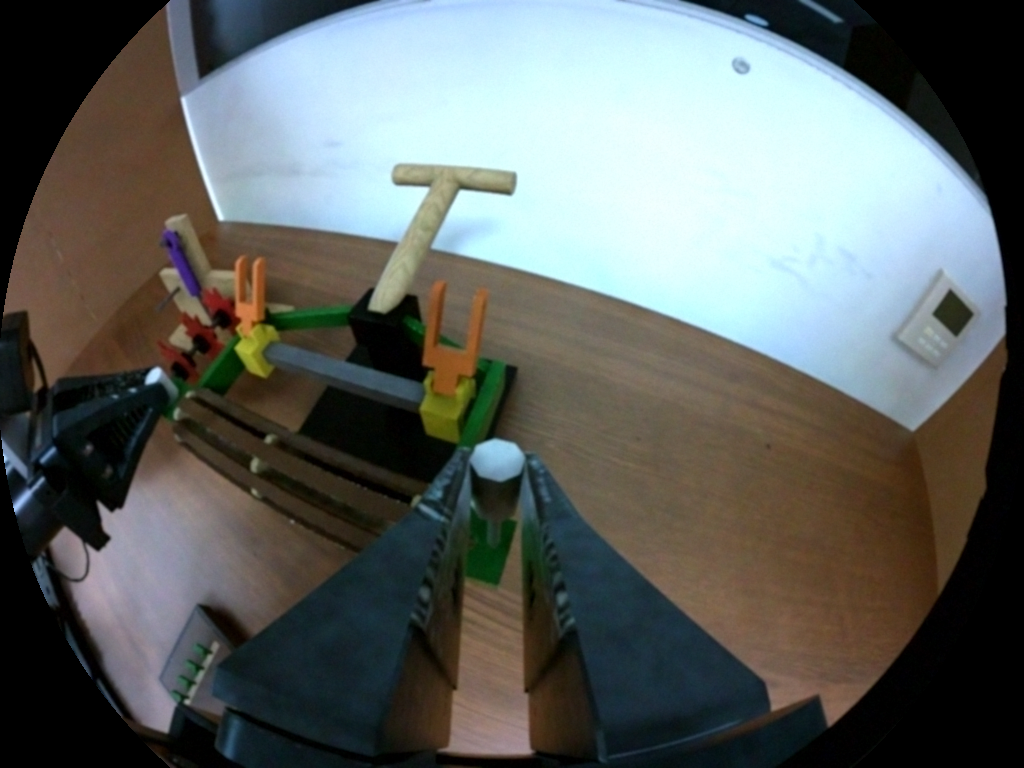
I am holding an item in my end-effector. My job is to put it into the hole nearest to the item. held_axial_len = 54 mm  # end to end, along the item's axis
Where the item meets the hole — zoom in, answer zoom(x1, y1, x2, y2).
zoom(440, 490, 560, 610)
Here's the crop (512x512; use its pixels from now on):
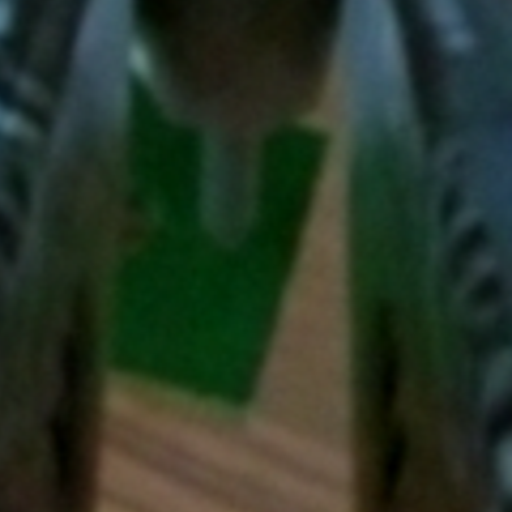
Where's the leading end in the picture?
(226, 241)
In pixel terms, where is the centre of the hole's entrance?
(125, 218)
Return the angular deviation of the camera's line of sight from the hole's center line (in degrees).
13°
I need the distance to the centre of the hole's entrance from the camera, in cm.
14.4 cm
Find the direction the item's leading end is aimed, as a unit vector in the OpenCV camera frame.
[-0.06, 0.79, 0.62]
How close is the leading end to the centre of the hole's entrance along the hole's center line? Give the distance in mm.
Unclear when looking along the axis: roughly 0 to 6 mm. A look from the side would help.
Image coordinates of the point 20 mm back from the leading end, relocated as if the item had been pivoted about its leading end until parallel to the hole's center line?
(227, 191)
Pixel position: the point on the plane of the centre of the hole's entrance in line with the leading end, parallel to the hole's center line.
(226, 246)
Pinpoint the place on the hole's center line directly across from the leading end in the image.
(123, 212)
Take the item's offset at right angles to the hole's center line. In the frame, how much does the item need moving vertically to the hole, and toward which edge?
2.4 mm, toward the top edge
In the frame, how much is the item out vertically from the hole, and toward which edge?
2.4 mm, toward the bottom edge
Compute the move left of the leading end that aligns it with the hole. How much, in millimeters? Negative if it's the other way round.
9.4
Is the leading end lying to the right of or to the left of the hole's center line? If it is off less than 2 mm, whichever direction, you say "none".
Right
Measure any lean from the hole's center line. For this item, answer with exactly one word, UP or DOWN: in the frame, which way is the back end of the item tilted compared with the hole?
UP
